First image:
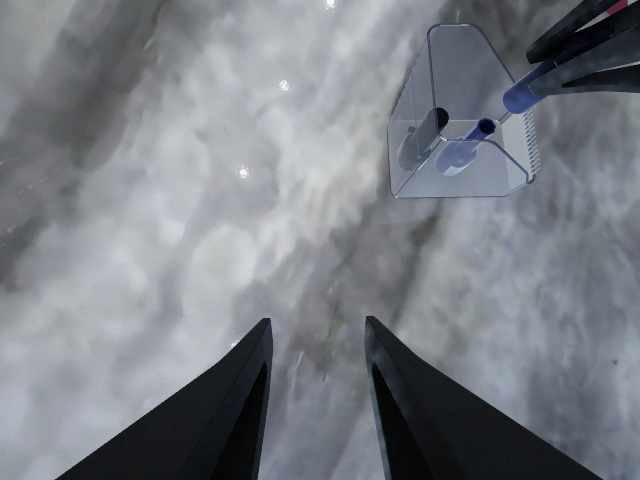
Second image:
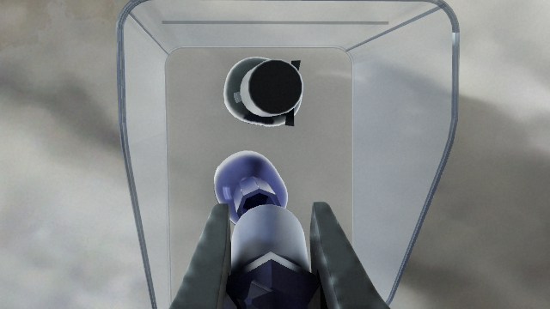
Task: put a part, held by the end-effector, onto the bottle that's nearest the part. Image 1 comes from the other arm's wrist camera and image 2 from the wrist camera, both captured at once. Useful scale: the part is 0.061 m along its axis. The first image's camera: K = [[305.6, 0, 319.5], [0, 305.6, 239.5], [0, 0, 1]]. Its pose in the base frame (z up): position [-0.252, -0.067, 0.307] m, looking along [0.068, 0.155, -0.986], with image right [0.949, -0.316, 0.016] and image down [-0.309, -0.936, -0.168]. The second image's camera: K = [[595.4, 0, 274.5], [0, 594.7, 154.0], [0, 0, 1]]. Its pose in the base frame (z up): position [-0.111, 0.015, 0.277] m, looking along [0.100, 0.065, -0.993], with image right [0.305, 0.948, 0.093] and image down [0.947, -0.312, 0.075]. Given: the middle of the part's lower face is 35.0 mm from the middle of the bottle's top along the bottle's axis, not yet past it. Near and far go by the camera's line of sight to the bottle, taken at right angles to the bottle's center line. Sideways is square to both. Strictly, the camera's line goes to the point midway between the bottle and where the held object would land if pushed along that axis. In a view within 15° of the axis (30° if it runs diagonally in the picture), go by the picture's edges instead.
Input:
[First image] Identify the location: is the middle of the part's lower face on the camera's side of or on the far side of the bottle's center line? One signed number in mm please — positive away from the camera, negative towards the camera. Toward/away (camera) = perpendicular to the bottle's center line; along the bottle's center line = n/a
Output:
1

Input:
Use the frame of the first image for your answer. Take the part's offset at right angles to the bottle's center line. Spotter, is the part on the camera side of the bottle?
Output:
No

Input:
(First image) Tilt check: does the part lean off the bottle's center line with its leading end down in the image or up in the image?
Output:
up

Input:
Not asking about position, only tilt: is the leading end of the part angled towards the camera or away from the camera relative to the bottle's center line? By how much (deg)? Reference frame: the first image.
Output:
towards, 1.5°

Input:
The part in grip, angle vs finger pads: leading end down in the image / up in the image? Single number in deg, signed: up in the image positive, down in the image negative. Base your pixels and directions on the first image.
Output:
0.7
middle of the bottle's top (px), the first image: (486, 126)
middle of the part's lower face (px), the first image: (515, 100)
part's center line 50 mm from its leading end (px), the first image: (582, 51)
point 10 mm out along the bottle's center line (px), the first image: (493, 119)
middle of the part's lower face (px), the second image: (268, 238)
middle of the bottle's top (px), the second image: (259, 211)
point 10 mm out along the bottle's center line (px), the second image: (261, 216)
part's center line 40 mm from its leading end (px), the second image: (271, 294)
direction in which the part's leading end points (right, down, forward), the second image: [-0.03, -0.17, 0.99]
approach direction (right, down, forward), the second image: [-0.09, -0.07, 0.99]
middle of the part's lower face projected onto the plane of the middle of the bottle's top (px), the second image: (259, 216)
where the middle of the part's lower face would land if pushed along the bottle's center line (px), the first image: (488, 126)

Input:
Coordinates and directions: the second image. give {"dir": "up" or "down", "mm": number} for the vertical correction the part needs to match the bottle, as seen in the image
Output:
{"dir": "up", "mm": 2}

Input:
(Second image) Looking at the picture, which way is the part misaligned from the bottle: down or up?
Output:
Down
